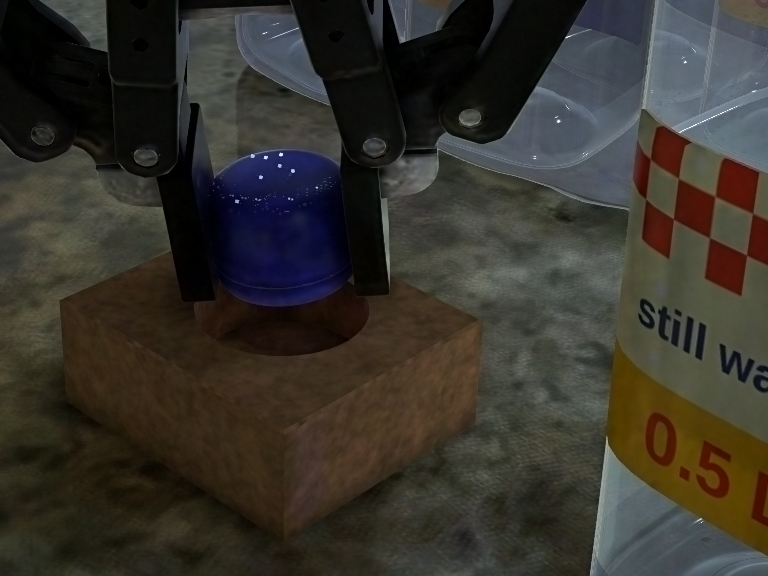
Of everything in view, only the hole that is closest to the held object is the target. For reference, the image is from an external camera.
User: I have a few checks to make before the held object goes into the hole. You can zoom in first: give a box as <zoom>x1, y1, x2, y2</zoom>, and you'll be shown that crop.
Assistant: <zoom>120, 50, 470, 400</zoom>
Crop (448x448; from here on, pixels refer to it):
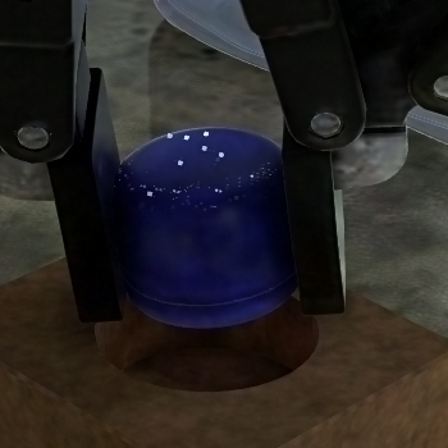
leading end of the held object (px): (215, 285)
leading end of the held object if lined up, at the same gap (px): (207, 305)
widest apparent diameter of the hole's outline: 225 px
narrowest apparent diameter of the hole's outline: 116 px

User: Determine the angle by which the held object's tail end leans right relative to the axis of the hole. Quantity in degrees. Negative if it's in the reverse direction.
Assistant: -5

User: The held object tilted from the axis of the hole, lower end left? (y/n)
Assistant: no
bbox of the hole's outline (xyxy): [94, 275, 319, 391]
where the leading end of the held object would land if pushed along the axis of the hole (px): (214, 310)
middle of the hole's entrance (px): (206, 330)
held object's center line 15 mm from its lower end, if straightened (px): (215, 204)
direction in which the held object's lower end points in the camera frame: [0.06, 0.85, 0.52]

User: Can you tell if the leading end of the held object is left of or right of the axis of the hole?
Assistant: right
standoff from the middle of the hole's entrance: 4.8 mm

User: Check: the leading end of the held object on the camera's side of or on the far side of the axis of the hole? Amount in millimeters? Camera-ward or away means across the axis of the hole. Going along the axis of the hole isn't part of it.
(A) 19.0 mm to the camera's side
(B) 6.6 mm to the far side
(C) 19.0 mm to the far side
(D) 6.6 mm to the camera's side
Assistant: B

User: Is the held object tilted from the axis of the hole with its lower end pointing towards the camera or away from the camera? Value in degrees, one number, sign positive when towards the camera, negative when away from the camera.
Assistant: -1

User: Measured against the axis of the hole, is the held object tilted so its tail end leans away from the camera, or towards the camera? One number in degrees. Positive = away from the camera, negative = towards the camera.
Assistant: -1
